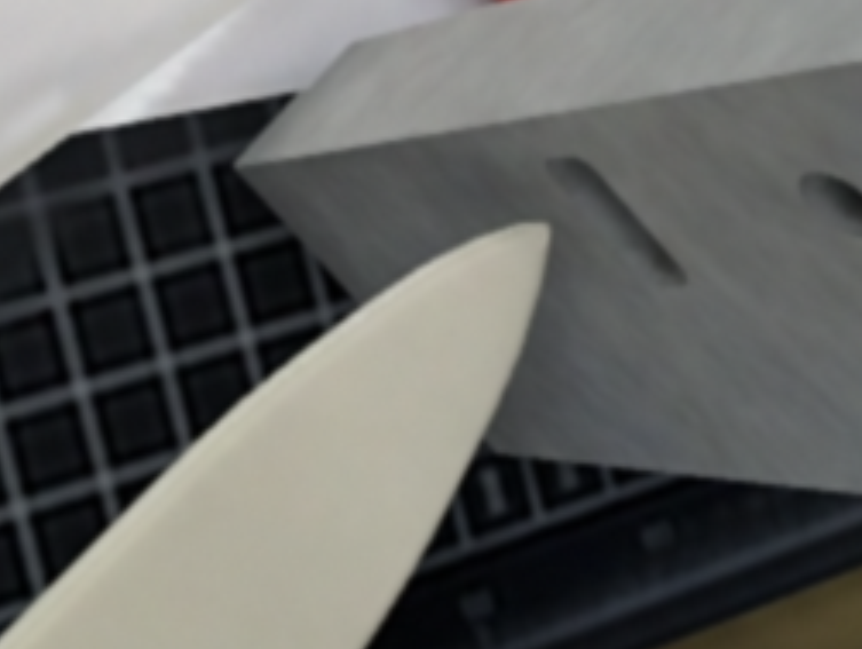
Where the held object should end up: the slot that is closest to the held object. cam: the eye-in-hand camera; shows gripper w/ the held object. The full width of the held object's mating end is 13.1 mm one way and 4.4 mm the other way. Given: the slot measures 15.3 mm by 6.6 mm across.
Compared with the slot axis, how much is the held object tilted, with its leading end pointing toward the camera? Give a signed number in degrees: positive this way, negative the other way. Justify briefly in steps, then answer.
If it were straight, the held object would be seen about 66° from end-on
It's seen about 65° from end-on
Its rear end leans 66 - 65 = 1° toward the camera, so its leading end points away from the camera
Answer: -1
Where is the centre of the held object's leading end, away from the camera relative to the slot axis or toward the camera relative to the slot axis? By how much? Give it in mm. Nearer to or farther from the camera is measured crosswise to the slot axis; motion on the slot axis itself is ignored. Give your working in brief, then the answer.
Leading end at (540, 224), slot at (616, 222)
Gap along the axis ≈ 2.9 mm
Pushed straight in, it lands at (560, 201)
Its miss has a component of 17.9 px away from the camera
Scale that way ≈ 5.07 px/mm
Offset = 17.9 / 5.07 = 3.5 mm
Answer: 3.5 mm away
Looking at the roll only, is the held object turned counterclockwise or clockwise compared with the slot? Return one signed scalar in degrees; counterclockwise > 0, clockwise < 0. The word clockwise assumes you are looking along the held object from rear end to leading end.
2
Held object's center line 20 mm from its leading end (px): (400, 394)
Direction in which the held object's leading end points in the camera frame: [0.65, -0.69, 0.31]
